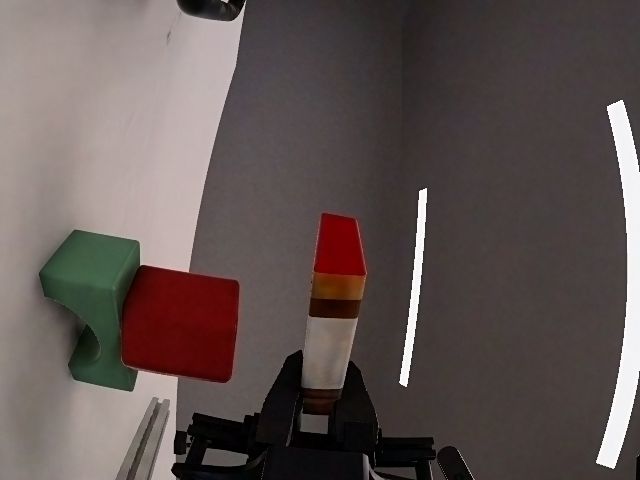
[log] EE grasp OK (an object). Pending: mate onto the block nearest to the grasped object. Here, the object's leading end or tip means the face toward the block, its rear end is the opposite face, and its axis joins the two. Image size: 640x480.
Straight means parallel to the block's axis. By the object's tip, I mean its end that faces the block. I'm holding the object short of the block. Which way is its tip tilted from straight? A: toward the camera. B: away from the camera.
B
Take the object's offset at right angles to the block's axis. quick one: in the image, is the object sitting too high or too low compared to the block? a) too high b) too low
a
